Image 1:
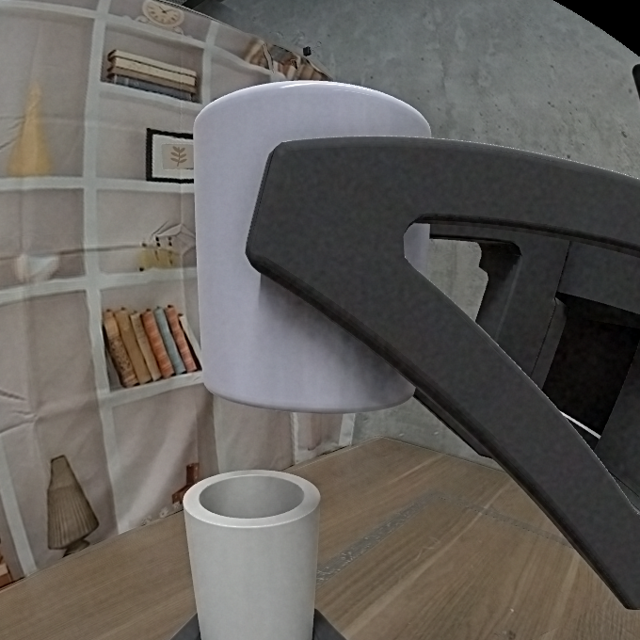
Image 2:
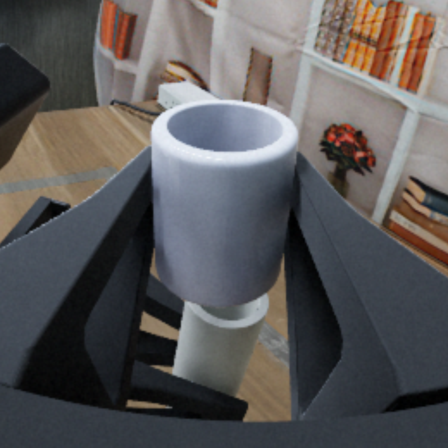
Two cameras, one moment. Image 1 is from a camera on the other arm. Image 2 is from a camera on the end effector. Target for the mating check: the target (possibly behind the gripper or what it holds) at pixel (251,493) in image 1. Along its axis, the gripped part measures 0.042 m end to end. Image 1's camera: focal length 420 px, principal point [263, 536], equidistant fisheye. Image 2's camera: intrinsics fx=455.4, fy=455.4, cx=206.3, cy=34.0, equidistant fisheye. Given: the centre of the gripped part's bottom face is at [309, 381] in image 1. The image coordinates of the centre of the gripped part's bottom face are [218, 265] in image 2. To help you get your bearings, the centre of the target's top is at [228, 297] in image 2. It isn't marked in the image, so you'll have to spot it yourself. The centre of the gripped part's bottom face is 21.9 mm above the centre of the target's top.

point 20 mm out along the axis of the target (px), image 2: [239, 251]
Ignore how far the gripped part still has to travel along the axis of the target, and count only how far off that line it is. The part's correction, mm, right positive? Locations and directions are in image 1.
-10.1 mm
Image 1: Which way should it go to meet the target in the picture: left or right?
Left
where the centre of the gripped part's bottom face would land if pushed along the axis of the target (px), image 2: [207, 316]
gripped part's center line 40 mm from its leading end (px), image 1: [312, 133]
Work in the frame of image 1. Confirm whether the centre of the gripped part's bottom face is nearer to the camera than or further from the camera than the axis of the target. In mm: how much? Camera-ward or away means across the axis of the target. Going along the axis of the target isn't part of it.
nearer, 4.9 mm
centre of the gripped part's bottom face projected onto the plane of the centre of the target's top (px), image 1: [306, 504]
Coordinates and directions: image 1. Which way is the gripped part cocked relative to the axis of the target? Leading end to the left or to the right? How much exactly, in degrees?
left, 1 deg
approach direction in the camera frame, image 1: [0.02, 0.87, 0.50]
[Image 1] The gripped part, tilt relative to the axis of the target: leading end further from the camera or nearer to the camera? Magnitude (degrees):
further, 6 deg
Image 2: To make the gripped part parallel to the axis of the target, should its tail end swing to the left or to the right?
right
